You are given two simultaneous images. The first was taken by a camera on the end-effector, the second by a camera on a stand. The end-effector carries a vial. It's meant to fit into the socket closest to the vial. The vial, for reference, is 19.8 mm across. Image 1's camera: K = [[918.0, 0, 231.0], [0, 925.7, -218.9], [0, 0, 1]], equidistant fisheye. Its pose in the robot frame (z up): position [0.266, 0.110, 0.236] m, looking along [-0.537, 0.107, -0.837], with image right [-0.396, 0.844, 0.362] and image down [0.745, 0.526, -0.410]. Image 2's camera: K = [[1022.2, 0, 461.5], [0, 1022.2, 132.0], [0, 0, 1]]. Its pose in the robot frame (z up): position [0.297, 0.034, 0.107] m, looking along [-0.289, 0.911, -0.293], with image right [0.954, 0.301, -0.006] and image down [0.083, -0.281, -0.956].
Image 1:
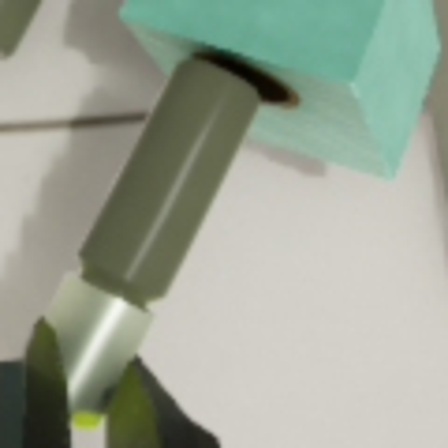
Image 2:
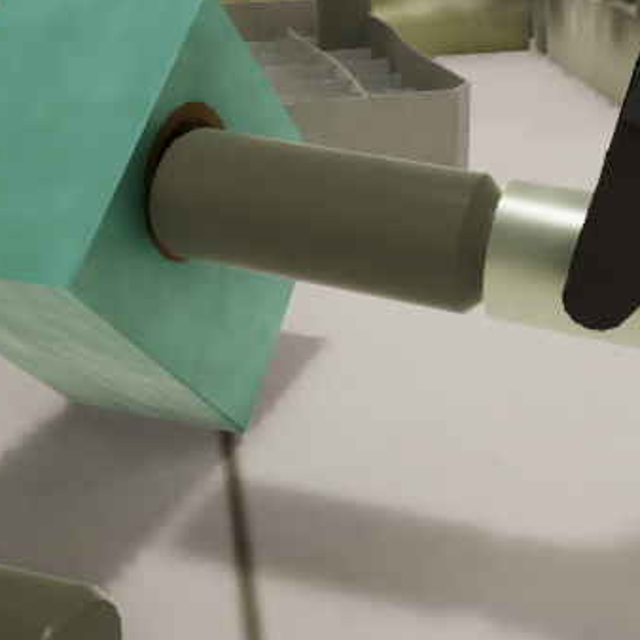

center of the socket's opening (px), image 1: (245, 80)
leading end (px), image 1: (221, 77)
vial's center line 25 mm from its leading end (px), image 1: (168, 183)
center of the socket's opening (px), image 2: (190, 181)
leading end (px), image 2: (183, 190)
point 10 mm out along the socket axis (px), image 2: (246, 187)
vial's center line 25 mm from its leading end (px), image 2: (333, 217)
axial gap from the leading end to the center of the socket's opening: 2 mm
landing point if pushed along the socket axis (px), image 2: (170, 188)
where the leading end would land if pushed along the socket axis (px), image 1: (225, 68)
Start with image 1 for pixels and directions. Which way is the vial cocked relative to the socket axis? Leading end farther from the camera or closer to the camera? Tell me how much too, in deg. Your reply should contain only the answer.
3° closer
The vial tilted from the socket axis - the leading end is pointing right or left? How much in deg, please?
1° right
